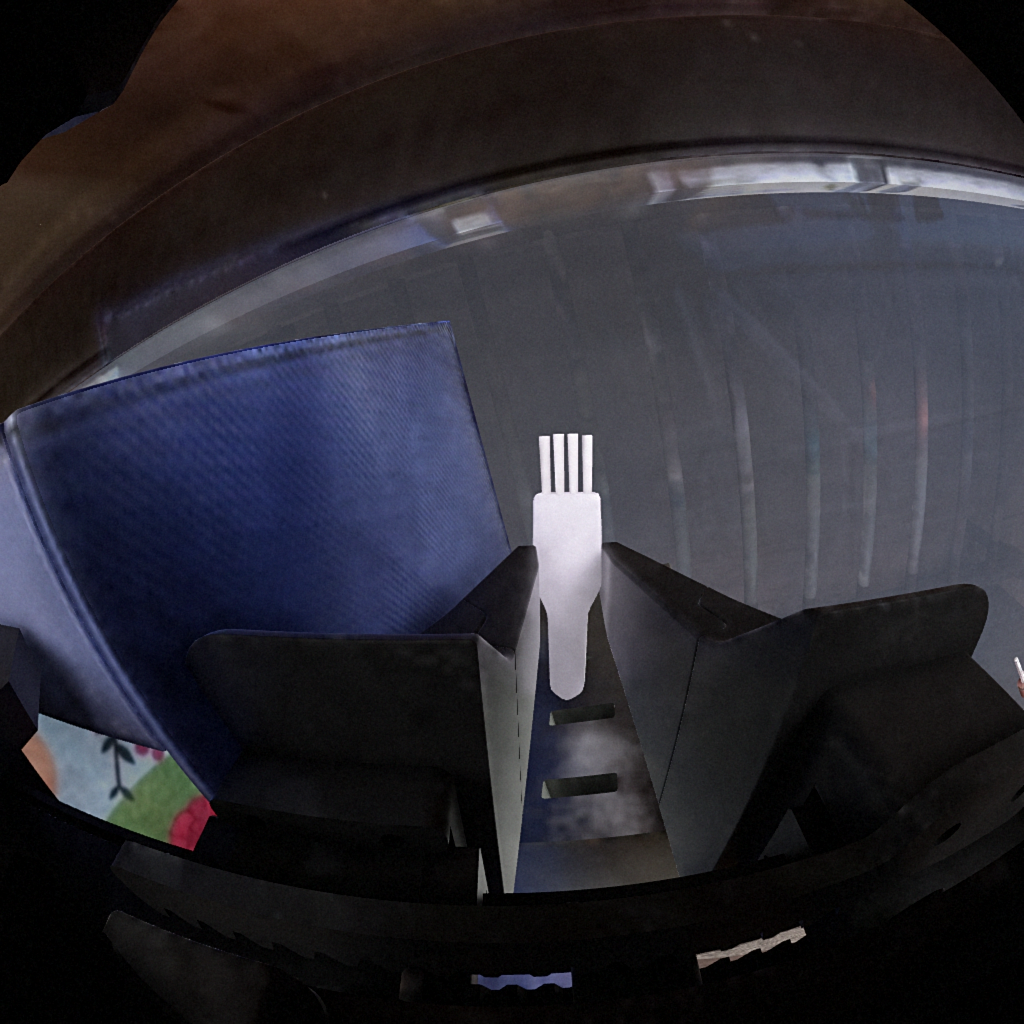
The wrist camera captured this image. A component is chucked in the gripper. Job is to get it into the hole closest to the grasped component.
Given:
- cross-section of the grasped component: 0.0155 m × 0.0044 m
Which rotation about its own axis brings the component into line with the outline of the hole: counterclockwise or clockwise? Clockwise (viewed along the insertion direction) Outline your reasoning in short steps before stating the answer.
Across its leading end, its midline runs from [556, 696] to [578, 697]
Matched to the hole, that would run from [556, 696] to [578, 696]
So it's rolled about 2° clockwise
So: counterclockwise

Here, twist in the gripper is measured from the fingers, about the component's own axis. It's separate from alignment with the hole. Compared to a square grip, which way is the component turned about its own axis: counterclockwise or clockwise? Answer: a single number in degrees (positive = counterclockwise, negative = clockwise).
-11

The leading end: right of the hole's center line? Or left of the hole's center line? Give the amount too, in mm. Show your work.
Leading end at [567, 696], hole at [582, 714]
Gap along the axis ≈ 6.7 mm
Pushed straight in, it lands at [572, 715]
Its miss has a component of 9.4 px left
Scale that way ≈ 4.0 px/mm
Offset = 9.4 / 4.0 = 2.4 mm
So: left, 2.4 mm

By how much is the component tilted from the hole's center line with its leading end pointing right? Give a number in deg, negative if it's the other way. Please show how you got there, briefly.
Leading end at [567, 696]
50 mm back along its center line: [566, 490]
If it were straight, that would be at [515, 509]
The difference has a component of 56.9 px right
At about 4.82 px/mm, that's 56.9 / 4.82 = 11.8 mm
Its back end leans asin(11.8 / 50) = 14° that way, so its leading end points left
So: -14

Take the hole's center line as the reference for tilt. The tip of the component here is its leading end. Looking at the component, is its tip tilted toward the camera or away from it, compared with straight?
toward

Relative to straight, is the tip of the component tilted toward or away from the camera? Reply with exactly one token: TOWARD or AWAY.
TOWARD
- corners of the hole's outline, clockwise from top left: [550, 710], [614, 702], [615, 717], [549, 725]
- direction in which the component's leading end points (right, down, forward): [0.03, 0.99, 0.14]
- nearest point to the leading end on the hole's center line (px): [577, 695]
